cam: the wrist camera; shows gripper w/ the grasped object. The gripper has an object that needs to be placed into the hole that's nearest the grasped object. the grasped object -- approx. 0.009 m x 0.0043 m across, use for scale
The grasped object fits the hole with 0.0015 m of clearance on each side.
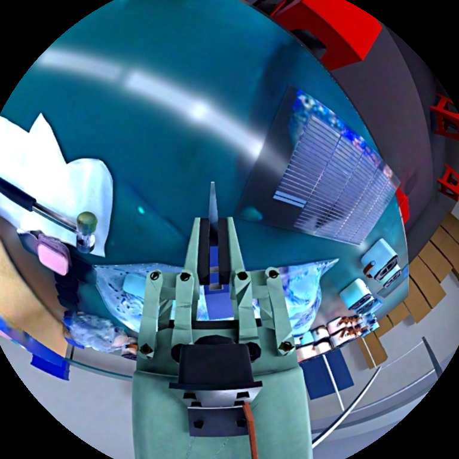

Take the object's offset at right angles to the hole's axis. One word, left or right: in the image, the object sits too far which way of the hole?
right

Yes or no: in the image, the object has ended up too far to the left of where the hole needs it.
No

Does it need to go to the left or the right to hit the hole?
left
